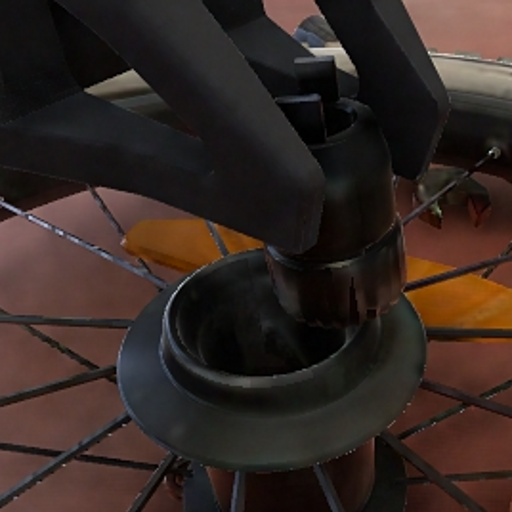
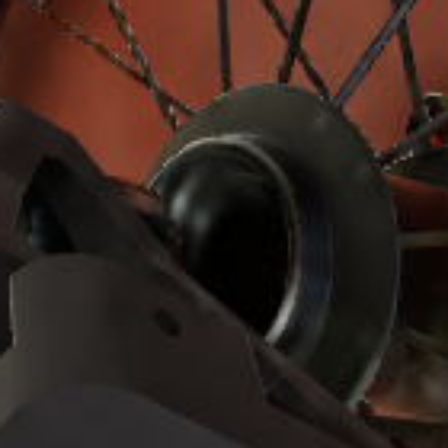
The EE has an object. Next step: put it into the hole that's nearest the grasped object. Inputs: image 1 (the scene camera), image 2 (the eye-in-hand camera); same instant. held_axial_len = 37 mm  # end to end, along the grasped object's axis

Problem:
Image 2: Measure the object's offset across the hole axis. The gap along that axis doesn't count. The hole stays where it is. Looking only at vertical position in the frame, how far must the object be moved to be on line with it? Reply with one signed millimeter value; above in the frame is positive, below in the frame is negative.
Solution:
+1.8 mm

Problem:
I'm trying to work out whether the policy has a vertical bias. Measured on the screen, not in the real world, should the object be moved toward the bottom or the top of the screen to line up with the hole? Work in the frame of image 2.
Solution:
Top

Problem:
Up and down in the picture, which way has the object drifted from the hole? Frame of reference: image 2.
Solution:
Down

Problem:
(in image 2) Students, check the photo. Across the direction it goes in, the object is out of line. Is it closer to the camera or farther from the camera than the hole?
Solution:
Farther

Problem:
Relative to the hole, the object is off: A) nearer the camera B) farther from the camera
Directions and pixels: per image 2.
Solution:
B

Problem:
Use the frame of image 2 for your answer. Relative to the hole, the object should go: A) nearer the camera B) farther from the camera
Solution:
A

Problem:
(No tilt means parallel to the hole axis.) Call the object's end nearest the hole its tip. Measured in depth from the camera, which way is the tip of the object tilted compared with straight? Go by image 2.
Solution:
Away from the camera
